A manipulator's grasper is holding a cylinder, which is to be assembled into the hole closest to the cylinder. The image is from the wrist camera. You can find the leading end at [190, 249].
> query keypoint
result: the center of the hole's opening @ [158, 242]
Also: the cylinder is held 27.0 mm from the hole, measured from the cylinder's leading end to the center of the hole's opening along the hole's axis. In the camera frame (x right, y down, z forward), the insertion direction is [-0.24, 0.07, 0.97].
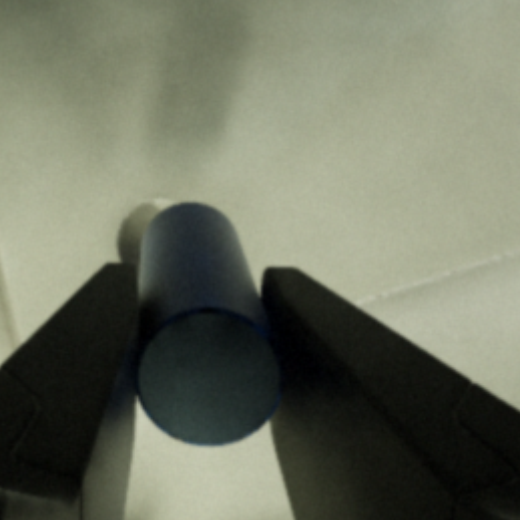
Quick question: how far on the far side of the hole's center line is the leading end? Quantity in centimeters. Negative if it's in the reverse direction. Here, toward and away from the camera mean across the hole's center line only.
-0.39
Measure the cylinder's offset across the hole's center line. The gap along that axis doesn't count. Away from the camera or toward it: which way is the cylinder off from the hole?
toward
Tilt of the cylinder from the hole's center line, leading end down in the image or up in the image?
Up
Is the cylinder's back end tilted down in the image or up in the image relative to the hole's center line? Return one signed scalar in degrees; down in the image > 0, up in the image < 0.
16
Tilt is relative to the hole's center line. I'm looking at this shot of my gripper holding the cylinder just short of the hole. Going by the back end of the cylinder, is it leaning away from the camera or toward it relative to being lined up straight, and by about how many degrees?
Toward the camera, 18°
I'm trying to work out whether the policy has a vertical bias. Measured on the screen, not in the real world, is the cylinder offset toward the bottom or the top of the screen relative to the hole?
Bottom
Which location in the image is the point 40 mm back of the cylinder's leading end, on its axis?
[203, 346]
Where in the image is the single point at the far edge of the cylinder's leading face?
[239, 256]
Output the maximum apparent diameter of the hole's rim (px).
86 px
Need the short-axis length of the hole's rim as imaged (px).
81 px
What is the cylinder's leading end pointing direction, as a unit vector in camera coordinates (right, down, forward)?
[0.08, -0.19, 0.98]
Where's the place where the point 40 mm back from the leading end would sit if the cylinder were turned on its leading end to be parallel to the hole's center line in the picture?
[313, 257]
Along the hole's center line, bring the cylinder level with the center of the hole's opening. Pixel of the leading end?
[139, 245]
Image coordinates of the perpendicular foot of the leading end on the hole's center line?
[212, 244]
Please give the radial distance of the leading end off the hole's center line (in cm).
0.40 cm
